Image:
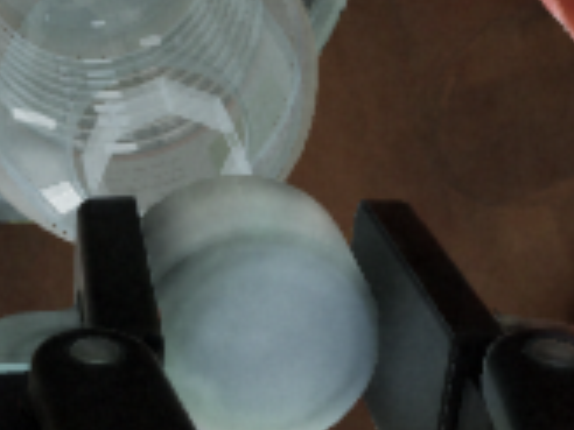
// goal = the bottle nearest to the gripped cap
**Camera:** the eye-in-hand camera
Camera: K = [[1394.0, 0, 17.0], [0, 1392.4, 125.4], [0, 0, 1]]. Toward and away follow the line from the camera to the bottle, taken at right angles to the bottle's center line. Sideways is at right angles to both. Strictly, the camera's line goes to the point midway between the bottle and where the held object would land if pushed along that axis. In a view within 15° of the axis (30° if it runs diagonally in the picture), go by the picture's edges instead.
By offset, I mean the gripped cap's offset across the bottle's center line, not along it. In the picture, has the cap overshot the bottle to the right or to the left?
It has overshot to the right.
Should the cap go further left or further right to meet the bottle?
left
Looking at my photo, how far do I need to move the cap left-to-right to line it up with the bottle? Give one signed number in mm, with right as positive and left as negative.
-3.0 mm
